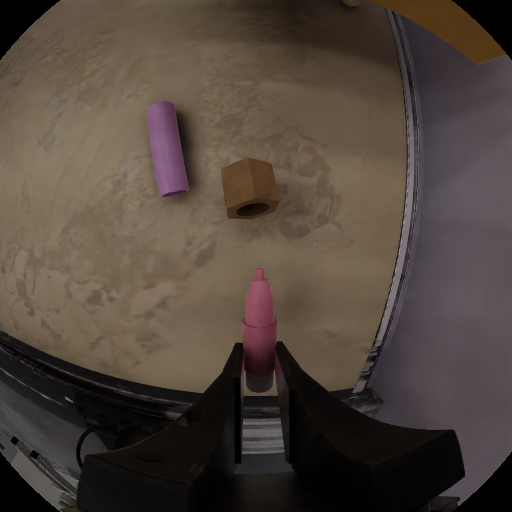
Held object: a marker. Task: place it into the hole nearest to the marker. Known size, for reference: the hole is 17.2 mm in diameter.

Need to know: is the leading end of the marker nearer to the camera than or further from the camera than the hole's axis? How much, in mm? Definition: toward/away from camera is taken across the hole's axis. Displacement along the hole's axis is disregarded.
further, 12.3 mm

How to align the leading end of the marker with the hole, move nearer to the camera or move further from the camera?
nearer

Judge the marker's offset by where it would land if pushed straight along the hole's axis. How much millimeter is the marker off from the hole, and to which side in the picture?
1.9 mm to the left

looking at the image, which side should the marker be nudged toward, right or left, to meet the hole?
right

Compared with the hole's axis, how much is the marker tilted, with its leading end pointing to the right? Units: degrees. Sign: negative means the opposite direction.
+10

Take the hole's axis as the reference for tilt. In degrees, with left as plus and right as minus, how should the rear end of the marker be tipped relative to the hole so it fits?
-10°

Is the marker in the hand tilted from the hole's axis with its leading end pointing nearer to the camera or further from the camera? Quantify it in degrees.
nearer, 15°

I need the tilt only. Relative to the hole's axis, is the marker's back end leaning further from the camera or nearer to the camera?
further
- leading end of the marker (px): (259, 267)
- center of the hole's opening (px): (252, 210)
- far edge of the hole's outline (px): (253, 215)
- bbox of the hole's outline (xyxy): [236, 203, 269, 216]
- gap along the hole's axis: 27.8 mm
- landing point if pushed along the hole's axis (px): (250, 218)
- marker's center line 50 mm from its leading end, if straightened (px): (276, 357)
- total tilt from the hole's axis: 18°
